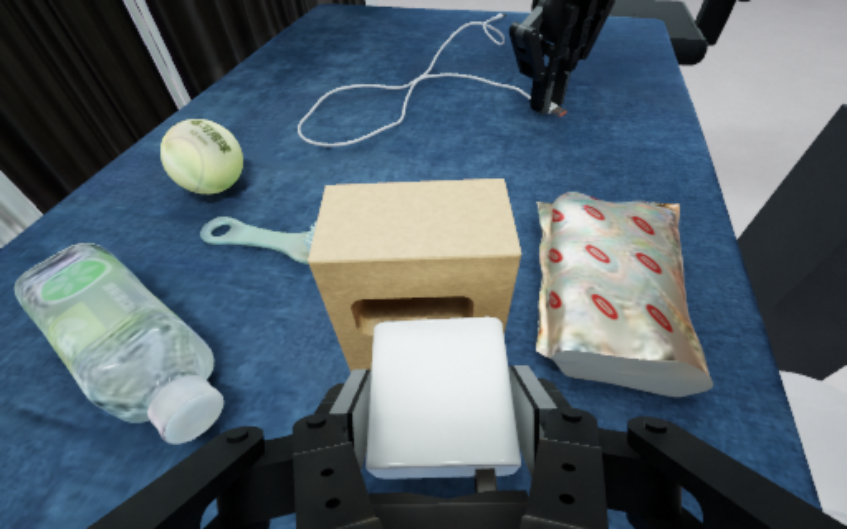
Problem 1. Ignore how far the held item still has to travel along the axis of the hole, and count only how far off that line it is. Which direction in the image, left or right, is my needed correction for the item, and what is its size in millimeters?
Left, 10.2 mm
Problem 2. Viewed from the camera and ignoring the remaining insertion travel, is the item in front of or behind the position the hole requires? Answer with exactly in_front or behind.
in_front
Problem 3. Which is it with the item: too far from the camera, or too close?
Too close to the camera, 2.0 mm.
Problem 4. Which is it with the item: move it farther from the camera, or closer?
Move it farther from the camera, 2.0 mm.
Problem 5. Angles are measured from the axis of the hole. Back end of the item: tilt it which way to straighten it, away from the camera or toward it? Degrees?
Toward the camera, 7°
